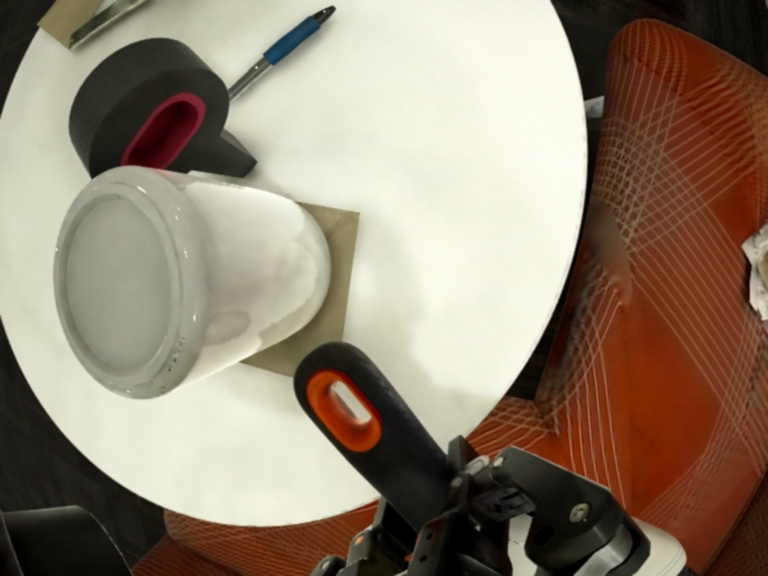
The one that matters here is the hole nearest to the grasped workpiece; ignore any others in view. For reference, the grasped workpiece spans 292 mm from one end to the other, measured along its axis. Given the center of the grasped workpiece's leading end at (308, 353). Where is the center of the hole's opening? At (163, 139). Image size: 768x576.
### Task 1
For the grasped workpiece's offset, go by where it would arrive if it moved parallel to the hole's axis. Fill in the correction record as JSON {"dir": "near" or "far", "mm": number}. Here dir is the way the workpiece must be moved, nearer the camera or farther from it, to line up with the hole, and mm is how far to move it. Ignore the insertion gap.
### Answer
{"dir": "near", "mm": 31}
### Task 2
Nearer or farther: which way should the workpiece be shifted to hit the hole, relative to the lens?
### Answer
Nearer
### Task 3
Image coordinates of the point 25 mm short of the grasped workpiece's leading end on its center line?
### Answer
(347, 395)
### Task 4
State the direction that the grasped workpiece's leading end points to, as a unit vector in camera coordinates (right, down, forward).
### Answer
[-0.67, -0.74, 0.04]
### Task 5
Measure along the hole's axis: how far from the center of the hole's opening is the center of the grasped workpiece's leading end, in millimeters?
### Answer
111 mm
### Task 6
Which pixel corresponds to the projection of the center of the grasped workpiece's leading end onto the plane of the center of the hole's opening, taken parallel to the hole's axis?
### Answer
(168, 183)
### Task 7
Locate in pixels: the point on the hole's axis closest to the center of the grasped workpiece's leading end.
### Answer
(325, 332)
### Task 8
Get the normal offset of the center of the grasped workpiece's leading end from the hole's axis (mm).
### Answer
33
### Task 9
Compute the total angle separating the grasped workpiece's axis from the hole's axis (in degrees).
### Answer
1
